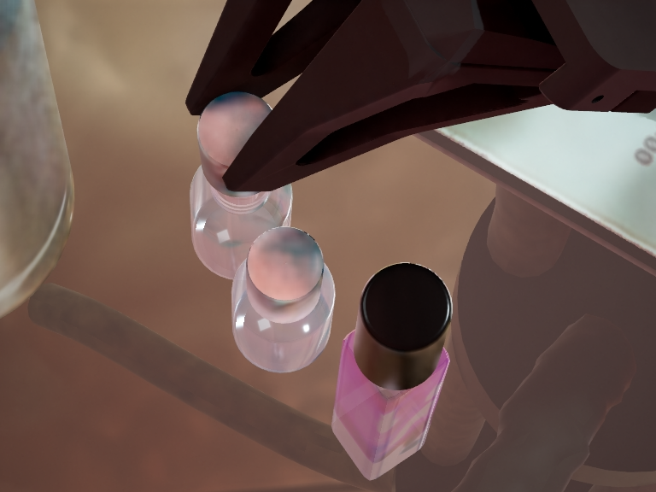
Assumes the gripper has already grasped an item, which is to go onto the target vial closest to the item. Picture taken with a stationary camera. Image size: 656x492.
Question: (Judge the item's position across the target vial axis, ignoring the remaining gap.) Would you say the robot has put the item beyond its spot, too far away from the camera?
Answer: No

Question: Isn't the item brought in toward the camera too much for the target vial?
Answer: Yes

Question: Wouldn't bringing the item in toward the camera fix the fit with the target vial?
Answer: No
